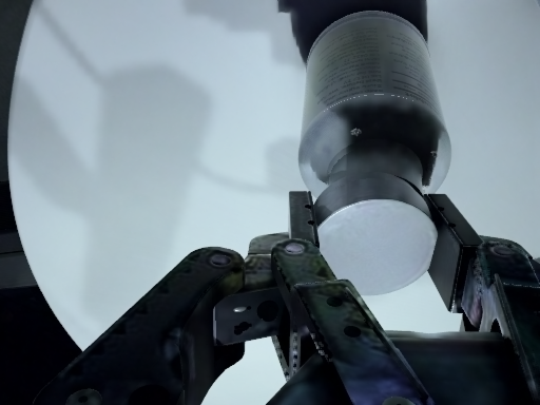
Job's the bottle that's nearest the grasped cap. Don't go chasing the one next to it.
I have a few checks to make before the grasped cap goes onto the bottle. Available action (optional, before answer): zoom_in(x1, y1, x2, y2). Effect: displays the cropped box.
zoom_in(240, 80, 480, 320)
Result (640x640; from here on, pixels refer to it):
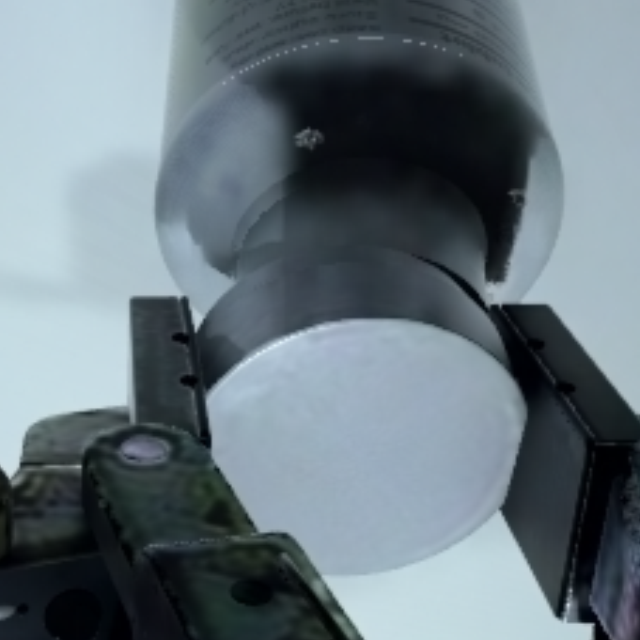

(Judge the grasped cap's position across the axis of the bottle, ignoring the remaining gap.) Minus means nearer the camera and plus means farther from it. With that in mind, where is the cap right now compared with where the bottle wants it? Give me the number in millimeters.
-2 mm

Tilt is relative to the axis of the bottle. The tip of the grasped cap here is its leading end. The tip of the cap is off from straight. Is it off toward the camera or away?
away

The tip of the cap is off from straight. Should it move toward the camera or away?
toward
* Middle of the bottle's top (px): [362, 343]
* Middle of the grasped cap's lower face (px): [334, 368]
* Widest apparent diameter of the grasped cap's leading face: 299 px
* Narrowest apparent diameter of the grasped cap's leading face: 229 px
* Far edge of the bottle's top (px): [366, 426]
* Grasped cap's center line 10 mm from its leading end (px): [346, 421]
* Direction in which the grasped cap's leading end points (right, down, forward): [0.01, -0.59, 0.81]
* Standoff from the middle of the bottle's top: 6 mm
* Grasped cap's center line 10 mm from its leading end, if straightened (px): [337, 430]
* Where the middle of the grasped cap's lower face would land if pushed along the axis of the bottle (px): [333, 334]
